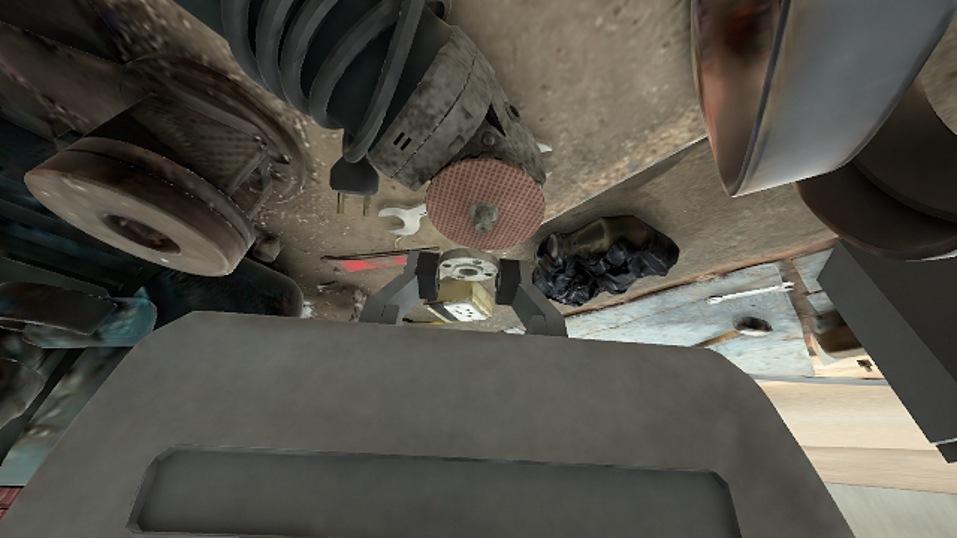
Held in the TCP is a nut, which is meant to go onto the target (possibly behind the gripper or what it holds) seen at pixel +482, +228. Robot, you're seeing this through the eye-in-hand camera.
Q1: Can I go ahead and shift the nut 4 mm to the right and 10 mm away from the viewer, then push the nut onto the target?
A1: No. That move goes the wrong way. Tilt the nut's back end 3° to the left and 12° toward the viewer, pivoting on its leading end. Shift the nut 4 mm to the right and 10 mm toward the viewer. Then push it straight on.
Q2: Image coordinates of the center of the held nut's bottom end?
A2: (469, 261)
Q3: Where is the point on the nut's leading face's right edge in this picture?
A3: (498, 263)
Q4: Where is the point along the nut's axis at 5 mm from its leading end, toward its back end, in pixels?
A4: (468, 270)
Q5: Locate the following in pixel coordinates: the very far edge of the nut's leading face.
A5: (467, 272)
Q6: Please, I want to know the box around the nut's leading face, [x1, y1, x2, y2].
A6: [439, 248, 498, 272]
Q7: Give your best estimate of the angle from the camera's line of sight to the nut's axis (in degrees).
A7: 66°
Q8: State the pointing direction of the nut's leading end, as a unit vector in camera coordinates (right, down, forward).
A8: [0.06, -0.92, 0.39]
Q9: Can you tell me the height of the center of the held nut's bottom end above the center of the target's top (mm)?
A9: 15 mm
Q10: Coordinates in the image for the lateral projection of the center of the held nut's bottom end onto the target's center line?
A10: (479, 250)
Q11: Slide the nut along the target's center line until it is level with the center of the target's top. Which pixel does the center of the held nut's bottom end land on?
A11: (472, 239)
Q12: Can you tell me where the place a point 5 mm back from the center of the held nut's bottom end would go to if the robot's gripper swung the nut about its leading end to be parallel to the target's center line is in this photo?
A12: (468, 269)
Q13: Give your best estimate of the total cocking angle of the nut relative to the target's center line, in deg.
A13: 12°
